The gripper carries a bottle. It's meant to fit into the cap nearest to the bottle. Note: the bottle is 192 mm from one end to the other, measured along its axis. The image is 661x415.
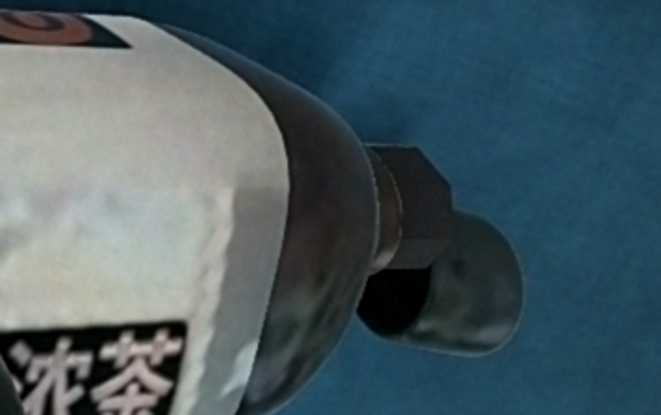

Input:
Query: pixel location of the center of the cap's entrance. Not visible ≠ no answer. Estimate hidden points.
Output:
(385, 264)

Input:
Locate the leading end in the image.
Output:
(400, 203)

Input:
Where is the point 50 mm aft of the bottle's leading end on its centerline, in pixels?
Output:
(166, 205)

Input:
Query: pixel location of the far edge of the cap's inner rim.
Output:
(347, 254)

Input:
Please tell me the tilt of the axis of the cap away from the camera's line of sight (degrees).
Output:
56°

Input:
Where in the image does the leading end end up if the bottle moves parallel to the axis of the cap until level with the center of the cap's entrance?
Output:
(424, 208)

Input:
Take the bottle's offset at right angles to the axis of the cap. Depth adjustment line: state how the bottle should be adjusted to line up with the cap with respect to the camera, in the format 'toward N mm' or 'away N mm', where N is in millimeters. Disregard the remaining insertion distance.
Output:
away 9.5 mm

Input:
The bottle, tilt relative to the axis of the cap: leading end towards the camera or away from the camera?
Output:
Away

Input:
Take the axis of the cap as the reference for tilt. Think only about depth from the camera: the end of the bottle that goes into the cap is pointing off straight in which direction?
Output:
Away from the camera

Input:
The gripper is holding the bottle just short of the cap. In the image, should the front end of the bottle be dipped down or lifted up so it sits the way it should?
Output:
down

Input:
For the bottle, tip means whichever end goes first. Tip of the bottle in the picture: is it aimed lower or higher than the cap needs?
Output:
higher
